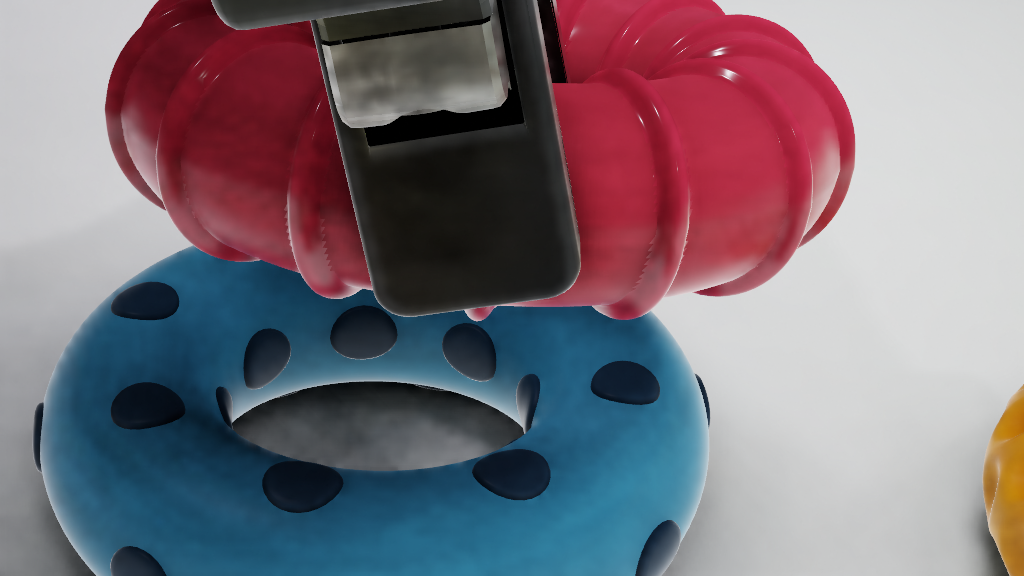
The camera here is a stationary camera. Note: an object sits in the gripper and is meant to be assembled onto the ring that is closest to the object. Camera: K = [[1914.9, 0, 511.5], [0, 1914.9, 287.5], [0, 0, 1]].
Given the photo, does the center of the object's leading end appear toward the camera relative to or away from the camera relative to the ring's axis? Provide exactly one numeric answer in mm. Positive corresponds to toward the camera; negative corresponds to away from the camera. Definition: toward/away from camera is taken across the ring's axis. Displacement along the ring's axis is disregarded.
7.0
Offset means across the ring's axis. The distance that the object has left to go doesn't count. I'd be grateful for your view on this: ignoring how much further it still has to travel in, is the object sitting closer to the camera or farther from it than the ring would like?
closer
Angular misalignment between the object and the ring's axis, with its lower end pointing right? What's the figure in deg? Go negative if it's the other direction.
-2
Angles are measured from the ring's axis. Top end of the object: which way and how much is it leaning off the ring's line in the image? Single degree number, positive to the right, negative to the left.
2°
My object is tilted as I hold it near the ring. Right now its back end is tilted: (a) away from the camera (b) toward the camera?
a
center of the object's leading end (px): (473, 223)
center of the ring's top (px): (378, 334)
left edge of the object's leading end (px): (167, 199)
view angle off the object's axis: 72°
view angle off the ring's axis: 58°
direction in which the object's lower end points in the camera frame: [-0.09, 0.94, 0.33]
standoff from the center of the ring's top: 22.6 mm
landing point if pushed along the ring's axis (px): (466, 364)
